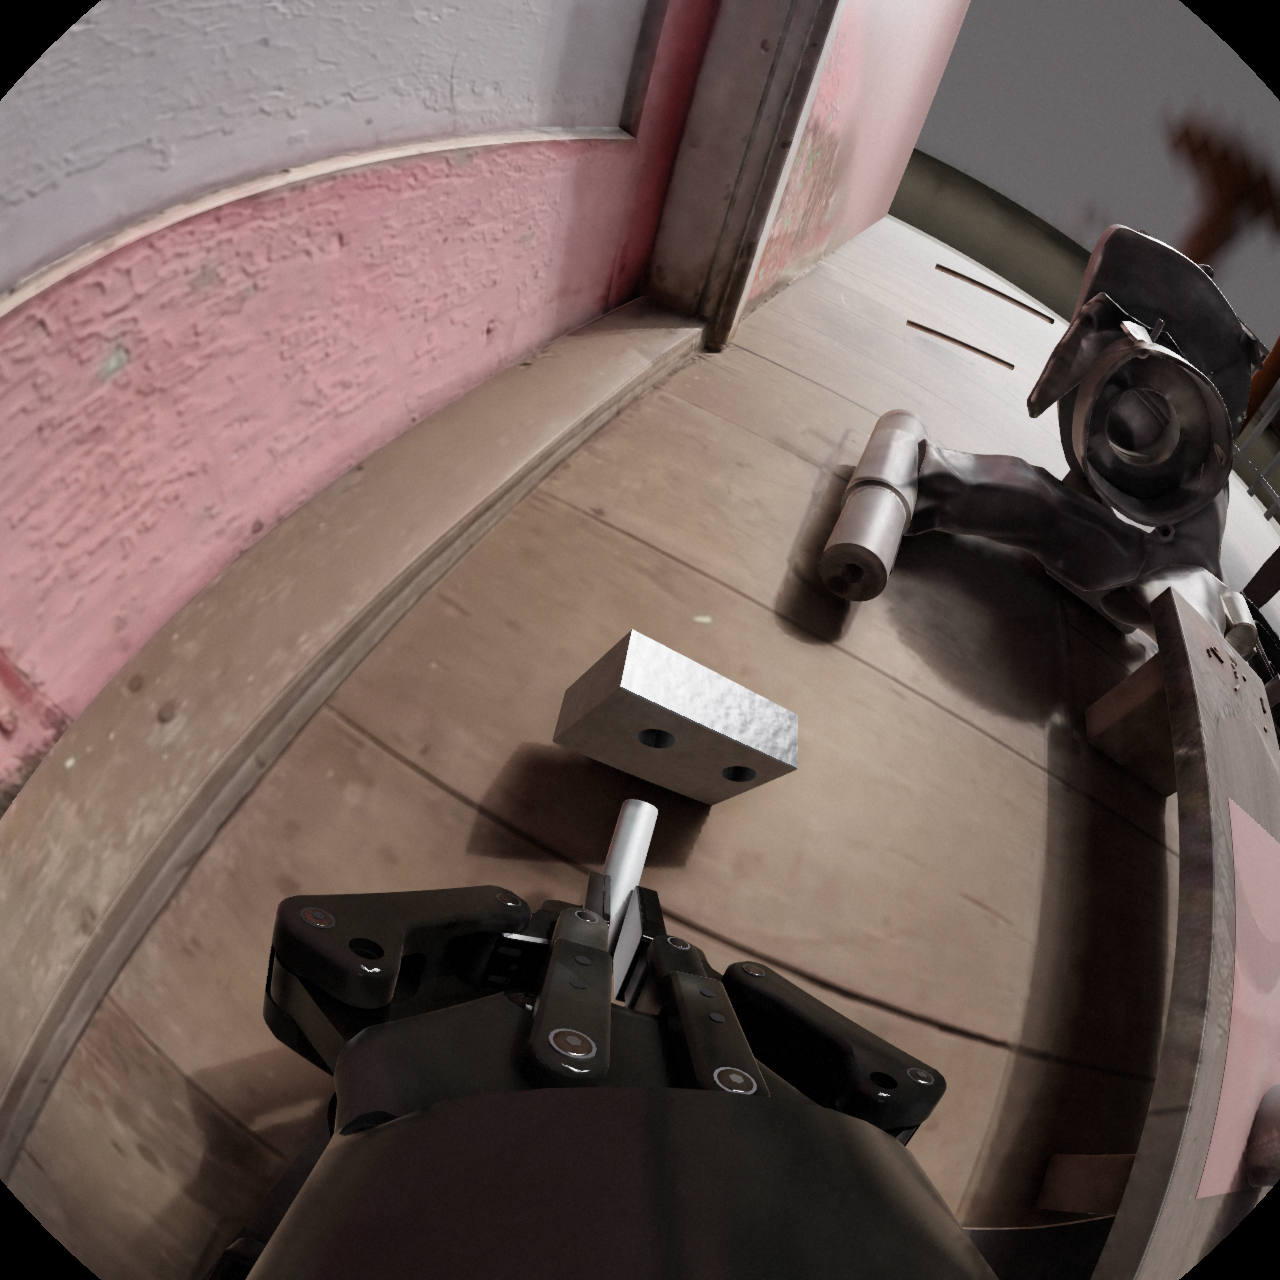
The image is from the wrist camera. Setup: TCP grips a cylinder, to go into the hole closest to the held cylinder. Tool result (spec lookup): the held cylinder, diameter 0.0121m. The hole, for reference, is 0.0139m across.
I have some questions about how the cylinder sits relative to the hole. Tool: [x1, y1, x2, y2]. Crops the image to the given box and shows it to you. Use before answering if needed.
[490, 660, 790, 960]
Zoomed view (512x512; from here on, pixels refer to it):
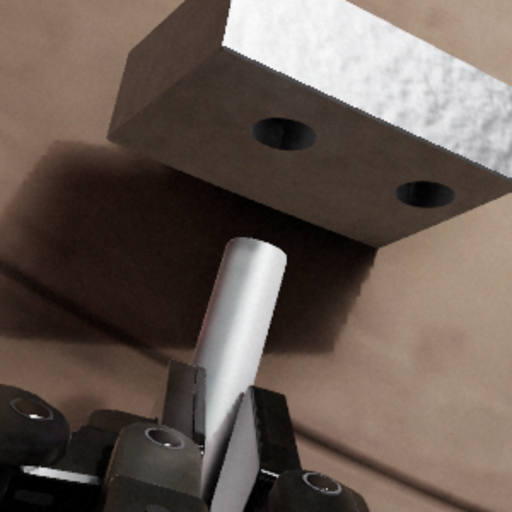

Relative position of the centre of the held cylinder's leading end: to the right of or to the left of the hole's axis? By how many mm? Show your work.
Leading end at (257, 250), hole at (283, 134)
Gap along the axis ≈ 26.8 mm
Pushed straight in, it lands at (276, 133)
Its miss has a component of 7.8 px to the left
Scale that way ≈ 4.77 px/mm
Offset = 7.8 / 4.77 = 1.6 mm
Answer: left, 1.6 mm

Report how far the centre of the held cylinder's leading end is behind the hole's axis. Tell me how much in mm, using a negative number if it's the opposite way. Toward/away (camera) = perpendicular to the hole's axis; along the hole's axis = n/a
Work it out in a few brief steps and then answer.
Leading end at (257, 250), hole at (283, 134)
Gap along the axis ≈ 26.8 mm
Pushed straight in, it lands at (276, 133)
Its miss has a component of 0.3 px toward the viewer
Scale that way ≈ 2.26 px/mm
Offset = 0.3 / 2.26 = 0.1 mm
Answer: -0.1

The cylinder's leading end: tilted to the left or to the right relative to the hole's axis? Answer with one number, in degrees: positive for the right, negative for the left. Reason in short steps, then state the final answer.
Leading end at (257, 250)
30 mm back along its center line: (216, 392)
If it were straight, that would be at (233, 396)
The difference has a component of 17.0 px to the left
At about 5.43 px/mm, that's 17.0 / 5.43 = 3.1 mm
Its back end leans asin(3.1 / 30) = 6° that way, so its leading end points to the right
Answer: +6
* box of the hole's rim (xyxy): [251, 117, 316, 150]
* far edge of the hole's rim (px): (281, 149)
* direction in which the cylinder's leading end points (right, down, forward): [0.25, -0.76, 0.60]
